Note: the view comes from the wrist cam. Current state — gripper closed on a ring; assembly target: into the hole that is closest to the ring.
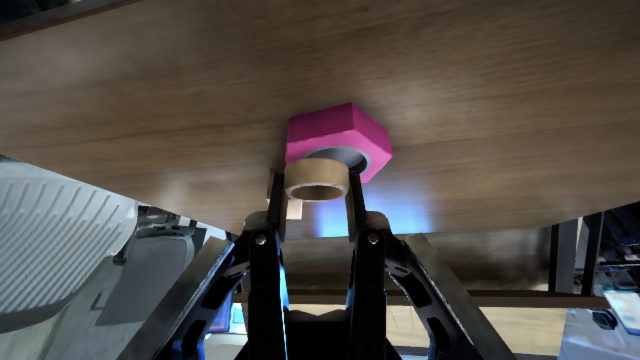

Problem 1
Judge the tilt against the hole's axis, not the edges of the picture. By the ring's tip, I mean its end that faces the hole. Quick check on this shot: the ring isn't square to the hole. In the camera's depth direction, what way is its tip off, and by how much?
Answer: Toward the camera, 6°

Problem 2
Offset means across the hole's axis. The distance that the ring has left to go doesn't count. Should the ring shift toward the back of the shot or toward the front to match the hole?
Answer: Toward the back

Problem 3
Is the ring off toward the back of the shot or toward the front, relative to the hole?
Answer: Toward the front

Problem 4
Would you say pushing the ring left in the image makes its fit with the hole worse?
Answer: Yes
